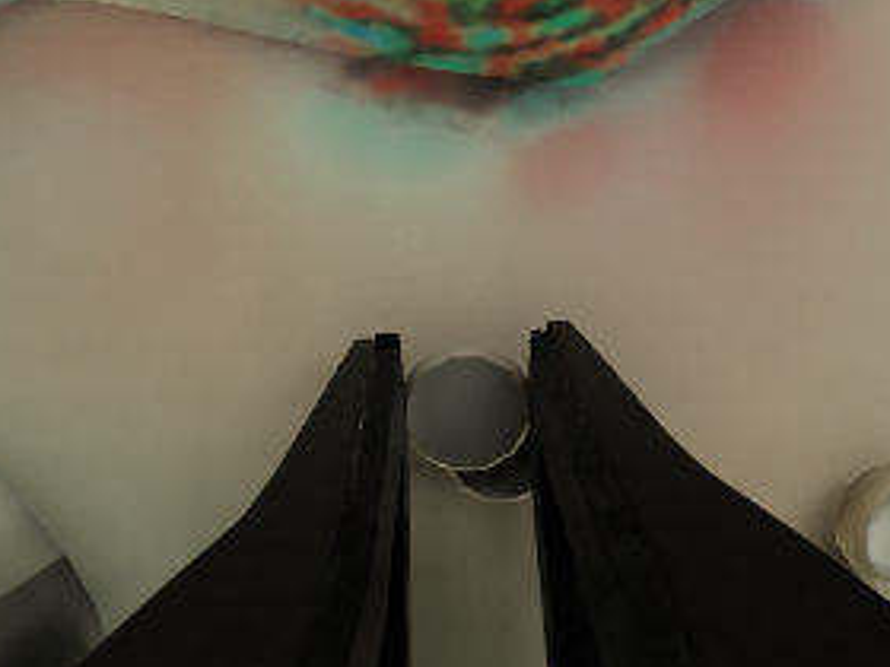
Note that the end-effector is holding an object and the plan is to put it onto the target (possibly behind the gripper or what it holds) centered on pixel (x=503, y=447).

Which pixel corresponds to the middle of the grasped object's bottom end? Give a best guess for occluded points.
(466, 402)
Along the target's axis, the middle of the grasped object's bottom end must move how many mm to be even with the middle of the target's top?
Hard to tell when looking along the axis: roughly 0 to 11 mm. A look from the side would help.
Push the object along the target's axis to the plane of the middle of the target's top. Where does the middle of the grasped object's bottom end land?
(465, 395)
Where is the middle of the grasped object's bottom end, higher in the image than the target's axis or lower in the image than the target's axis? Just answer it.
Higher
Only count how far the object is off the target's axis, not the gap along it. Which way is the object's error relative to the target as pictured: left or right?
Left
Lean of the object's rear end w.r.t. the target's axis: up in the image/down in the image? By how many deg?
8° down
